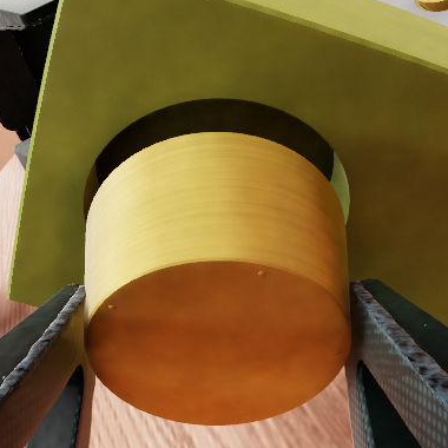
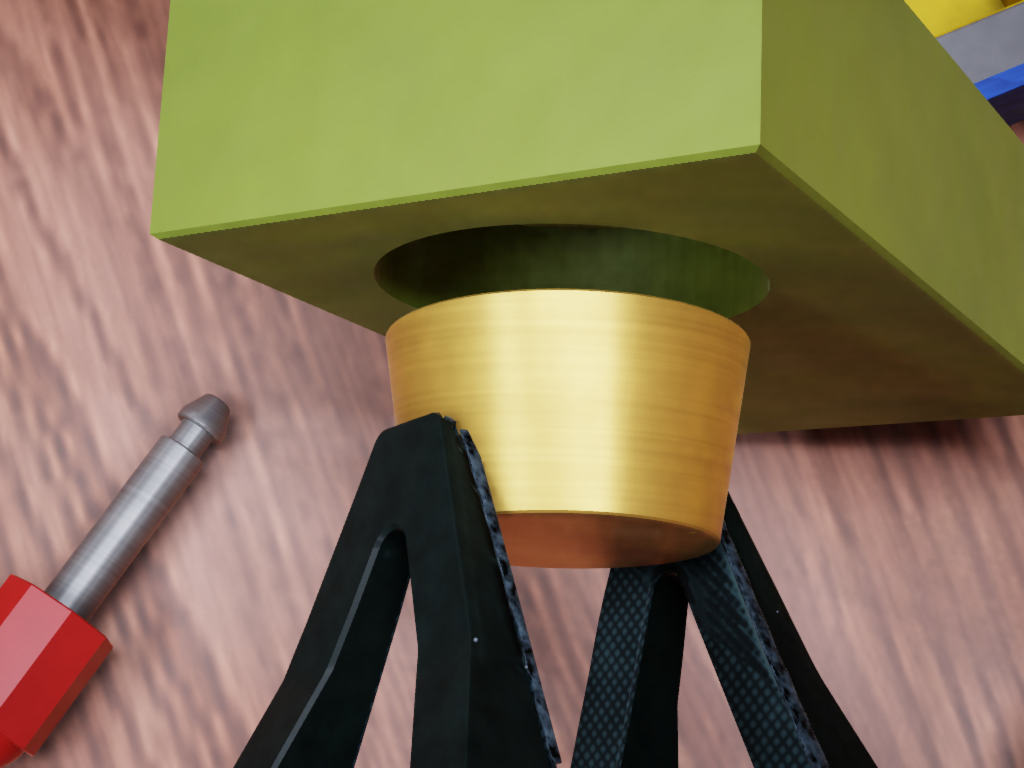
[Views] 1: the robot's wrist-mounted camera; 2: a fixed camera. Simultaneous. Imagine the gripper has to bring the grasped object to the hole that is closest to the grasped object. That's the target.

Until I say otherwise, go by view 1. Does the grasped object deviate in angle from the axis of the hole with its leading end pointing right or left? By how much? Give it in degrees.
right, 0.6°

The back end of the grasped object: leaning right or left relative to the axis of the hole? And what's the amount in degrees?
left, 0.6°

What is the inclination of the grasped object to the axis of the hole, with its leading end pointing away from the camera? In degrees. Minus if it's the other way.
2.3

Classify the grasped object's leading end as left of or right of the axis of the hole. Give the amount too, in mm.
left, 0.4 mm
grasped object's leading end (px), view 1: [216, 244]
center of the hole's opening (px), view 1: [217, 217]
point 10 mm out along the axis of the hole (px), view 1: [218, 250]
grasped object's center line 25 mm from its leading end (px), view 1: [217, 342]
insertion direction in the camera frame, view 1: [-0.01, -0.46, 0.89]
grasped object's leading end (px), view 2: [567, 343]
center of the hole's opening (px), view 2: [571, 284]
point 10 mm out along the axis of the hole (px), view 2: [568, 353]
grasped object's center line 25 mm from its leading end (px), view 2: [564, 519]
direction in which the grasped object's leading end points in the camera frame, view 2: [0.02, -0.97, 0.26]
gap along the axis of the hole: 8.6 mm
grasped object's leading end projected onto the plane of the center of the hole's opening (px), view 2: [569, 283]
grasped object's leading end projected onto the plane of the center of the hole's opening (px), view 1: [215, 217]

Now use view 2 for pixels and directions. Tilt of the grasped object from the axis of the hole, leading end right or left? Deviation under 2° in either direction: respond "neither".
neither
